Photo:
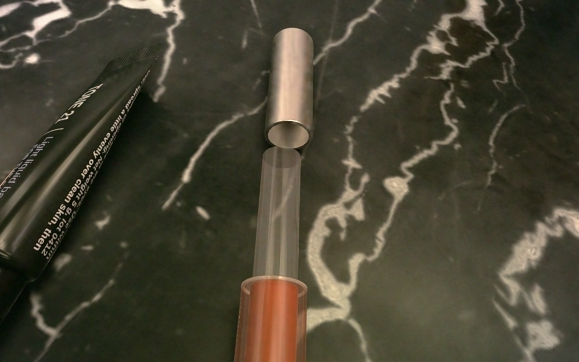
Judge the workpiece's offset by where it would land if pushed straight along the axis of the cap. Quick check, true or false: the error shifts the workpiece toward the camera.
True

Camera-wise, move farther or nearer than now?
Farther

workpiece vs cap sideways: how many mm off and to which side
1.5 mm, left

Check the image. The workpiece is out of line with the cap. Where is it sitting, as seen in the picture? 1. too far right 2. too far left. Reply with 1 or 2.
2
